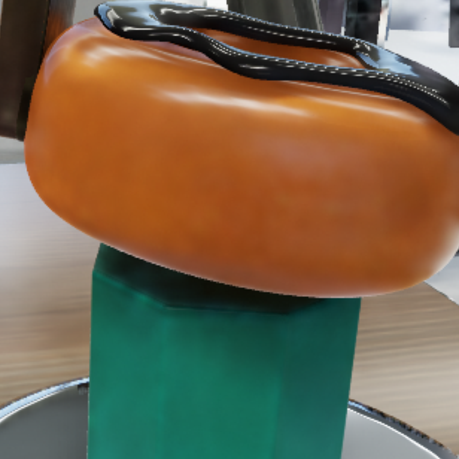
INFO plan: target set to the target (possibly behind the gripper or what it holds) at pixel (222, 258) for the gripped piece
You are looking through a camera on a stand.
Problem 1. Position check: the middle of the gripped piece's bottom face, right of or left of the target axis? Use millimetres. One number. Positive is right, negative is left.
0

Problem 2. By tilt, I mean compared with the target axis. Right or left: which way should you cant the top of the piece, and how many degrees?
Left, 8 degrees

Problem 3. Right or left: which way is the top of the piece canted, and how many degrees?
Right, 8 degrees

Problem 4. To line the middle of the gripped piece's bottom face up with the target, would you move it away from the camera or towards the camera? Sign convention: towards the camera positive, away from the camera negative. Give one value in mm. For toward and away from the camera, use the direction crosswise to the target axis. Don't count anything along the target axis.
0

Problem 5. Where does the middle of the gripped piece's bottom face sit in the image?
(226, 223)

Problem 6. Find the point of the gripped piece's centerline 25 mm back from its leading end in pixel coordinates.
(265, 55)

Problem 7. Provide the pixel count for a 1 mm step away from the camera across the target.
2.5

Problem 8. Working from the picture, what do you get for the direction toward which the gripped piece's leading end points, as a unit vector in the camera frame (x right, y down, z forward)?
[-0.13, 0.92, 0.36]

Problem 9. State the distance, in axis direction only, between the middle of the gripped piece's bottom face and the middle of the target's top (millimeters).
5 mm

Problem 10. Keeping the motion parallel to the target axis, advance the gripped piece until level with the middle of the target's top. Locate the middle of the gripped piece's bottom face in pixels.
(224, 258)
